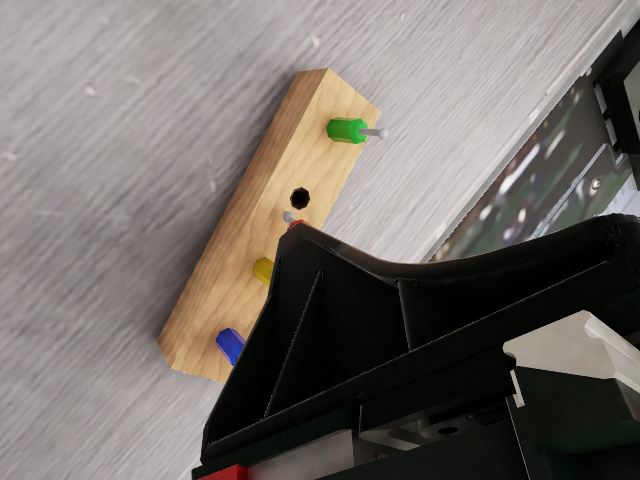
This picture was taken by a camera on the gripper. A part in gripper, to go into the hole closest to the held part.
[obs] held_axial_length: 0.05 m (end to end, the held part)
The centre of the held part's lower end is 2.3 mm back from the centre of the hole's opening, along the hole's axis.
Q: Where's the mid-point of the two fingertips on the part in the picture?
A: (317, 229)
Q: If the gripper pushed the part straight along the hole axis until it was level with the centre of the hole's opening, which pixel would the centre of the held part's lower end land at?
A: (282, 211)
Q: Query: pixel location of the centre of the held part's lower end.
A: (284, 212)
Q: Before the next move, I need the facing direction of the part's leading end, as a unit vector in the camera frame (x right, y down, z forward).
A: [-0.36, -0.44, 0.82]
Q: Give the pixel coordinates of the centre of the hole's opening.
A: (300, 198)
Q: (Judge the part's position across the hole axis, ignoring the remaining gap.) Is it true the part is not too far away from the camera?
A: Yes
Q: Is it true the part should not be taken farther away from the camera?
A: No
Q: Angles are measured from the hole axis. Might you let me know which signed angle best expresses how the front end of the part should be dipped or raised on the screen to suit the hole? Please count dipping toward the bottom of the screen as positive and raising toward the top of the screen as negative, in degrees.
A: +14°
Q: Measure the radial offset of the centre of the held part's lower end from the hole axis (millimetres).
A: 9.3 mm
